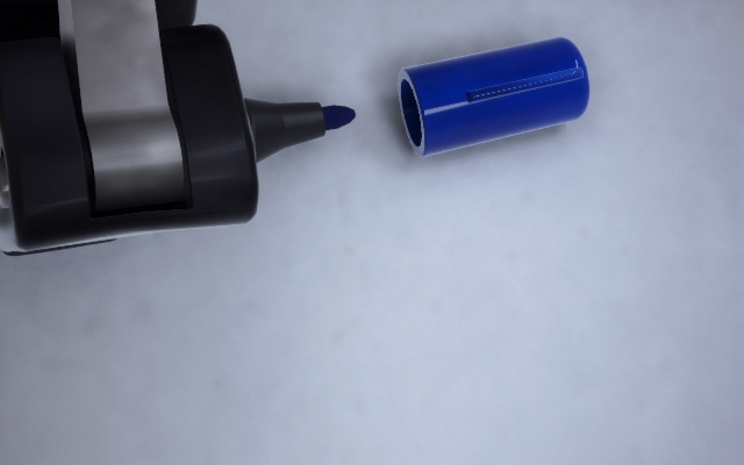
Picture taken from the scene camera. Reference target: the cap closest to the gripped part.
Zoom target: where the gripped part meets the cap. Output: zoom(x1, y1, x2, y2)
zoom(230, 0, 520, 290)
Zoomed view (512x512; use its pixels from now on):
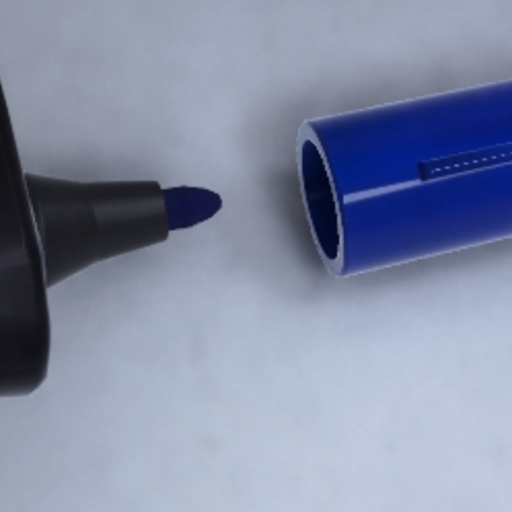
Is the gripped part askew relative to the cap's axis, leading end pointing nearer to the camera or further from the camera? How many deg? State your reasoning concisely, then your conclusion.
If it were straight, the gripped part would be seen about 80° from end-on
It's seen about 76° from end-on
Its tail end leans 80 - 76 = 4° nearer to the camera, so its leading end points further from the camera
=> Further, 4°
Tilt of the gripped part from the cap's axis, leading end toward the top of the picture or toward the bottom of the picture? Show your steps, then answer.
Leading end at (222, 200)
20 mm back along its center line: (43, 230)
If it were straight, that would be at (43, 239)
The difference has a component of 9.5 px toward the top of the picture
At about 9.34 px/mm, that's 9.5 / 9.34 = 1.0 mm
Its tail end leans asin(1.0 / 20) = 3° that way, so its leading end points toward the bottom of the picture
=> Down
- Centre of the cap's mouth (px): (320, 200)
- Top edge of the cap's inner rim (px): (307, 139)
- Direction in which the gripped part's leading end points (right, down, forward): [0.95, -0.18, 0.24]
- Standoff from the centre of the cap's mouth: 11.0 mm
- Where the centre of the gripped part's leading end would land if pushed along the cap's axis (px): (317, 179)
